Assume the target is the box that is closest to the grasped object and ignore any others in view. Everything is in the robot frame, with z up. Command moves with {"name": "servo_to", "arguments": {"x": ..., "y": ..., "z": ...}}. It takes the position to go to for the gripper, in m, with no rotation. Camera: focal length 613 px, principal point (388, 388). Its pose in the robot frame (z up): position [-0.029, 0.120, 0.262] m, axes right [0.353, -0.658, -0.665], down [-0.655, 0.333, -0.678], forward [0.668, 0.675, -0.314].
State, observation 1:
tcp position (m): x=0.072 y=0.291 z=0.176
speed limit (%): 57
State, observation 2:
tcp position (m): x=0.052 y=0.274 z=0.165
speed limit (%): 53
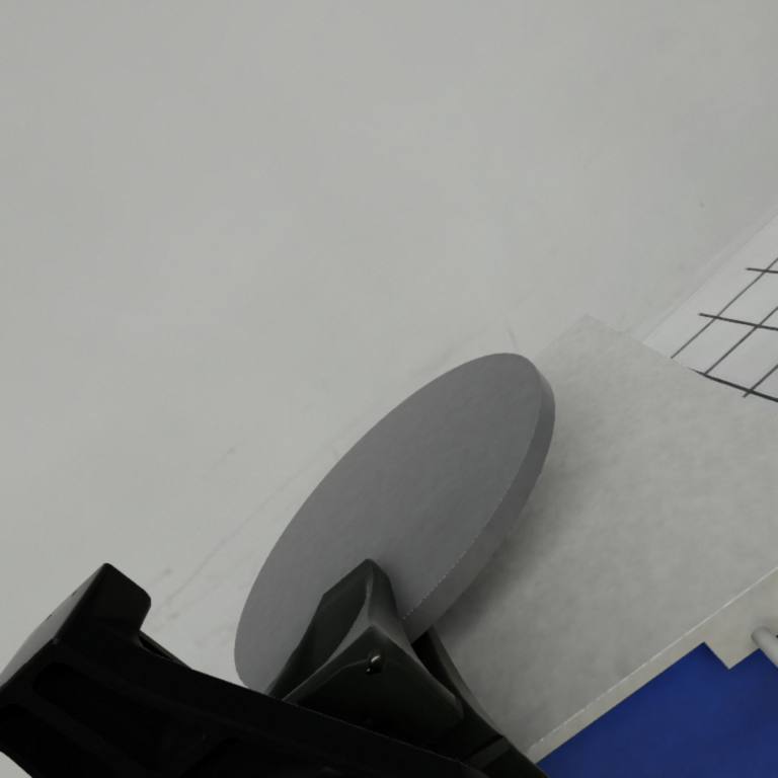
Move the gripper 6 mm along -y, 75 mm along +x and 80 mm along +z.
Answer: {"name": "servo_to", "arguments": {"x": 0.127, "y": 0.268, "z": 0.245}}
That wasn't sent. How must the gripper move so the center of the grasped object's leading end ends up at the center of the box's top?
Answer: {"name": "servo_to", "arguments": {"x": 0.077, "y": 0.256, "z": 0.127}}
